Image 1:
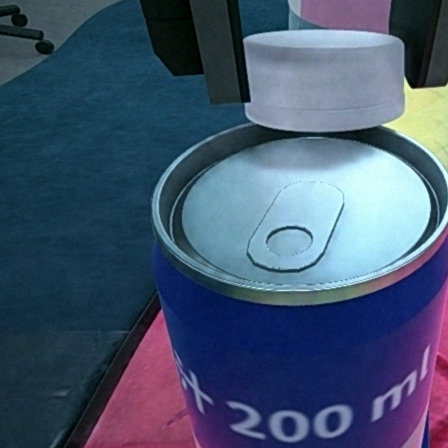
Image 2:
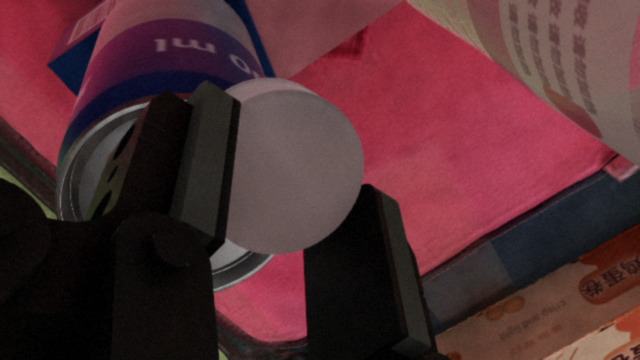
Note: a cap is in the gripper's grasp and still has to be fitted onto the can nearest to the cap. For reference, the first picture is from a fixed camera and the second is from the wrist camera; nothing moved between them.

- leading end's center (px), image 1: [327, 109]
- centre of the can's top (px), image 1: [313, 194]
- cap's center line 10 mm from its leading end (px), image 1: [325, 62]
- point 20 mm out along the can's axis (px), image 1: [311, 94]
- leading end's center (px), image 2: [265, 155]
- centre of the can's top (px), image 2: [182, 201]
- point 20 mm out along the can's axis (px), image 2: [184, 256]
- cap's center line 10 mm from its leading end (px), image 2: [279, 170]
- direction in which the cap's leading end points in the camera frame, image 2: [-0.35, -0.31, 0.88]
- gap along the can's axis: 5.7 mm
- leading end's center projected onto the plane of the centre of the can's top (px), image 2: [262, 143]
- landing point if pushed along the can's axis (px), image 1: [327, 132]
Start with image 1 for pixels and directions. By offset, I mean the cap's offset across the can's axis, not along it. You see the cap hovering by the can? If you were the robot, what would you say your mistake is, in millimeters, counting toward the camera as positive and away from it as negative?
-22.0 mm
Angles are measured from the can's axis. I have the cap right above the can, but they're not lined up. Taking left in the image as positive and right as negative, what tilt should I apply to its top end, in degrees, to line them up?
-2°
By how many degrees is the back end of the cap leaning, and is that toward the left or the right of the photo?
2°, toward the left.
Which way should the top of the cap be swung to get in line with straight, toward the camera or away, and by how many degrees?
Toward the camera, 13°
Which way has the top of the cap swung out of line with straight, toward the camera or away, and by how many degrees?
Away from the camera, 13°
